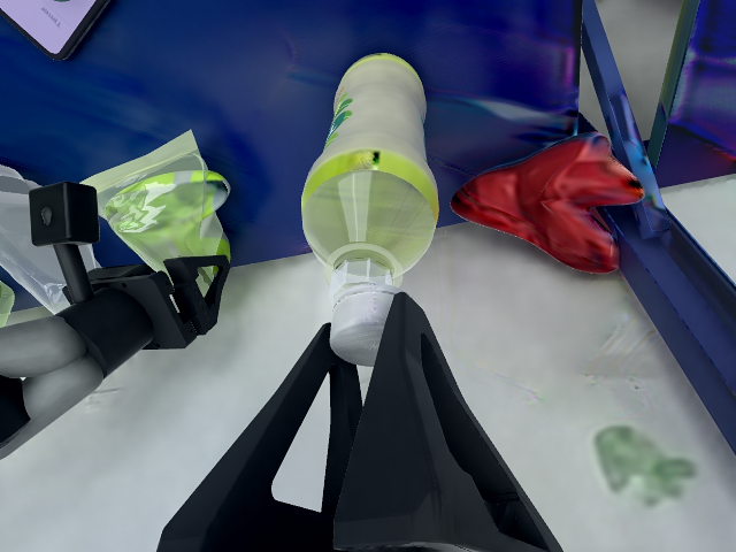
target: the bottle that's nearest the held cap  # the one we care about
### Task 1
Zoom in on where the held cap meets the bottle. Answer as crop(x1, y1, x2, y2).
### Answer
crop(250, 240, 430, 420)
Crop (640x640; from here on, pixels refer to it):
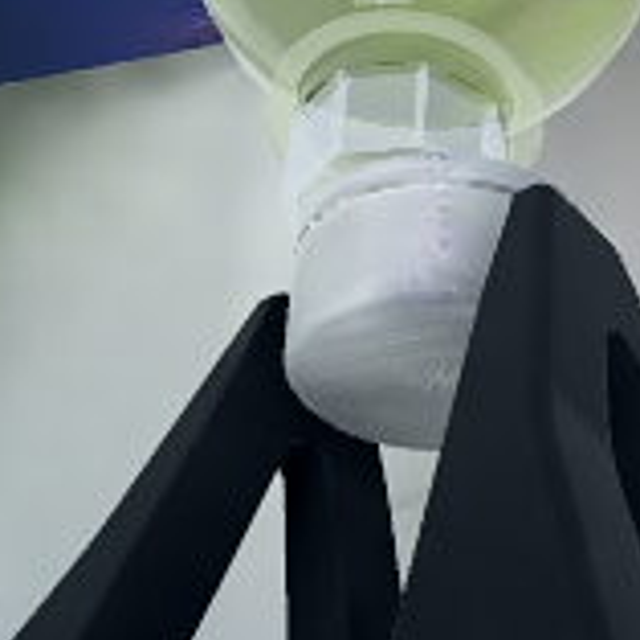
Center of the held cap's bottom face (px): [444, 248]
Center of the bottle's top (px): [395, 217]
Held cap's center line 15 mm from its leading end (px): [440, 373]
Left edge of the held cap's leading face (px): [296, 240]
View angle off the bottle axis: 48°
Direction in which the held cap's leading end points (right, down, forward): [0.04, -0.75, 0.66]
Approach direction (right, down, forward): [0.04, -0.69, 0.72]
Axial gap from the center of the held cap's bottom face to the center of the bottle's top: 4 mm
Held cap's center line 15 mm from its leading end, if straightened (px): [439, 366]
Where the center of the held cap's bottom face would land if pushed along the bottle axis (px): [445, 219]
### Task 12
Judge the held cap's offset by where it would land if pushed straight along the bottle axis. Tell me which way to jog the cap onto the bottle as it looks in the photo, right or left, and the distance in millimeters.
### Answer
Left, 5 millimeters
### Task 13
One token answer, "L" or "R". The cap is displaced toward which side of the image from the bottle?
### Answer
R
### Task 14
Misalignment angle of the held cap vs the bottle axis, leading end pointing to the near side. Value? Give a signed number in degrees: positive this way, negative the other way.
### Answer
5
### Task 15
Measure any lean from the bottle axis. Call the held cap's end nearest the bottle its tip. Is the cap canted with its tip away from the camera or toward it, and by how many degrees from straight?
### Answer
Tip toward the camera, 5°
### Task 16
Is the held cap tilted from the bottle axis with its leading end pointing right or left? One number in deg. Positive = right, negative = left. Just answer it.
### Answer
0
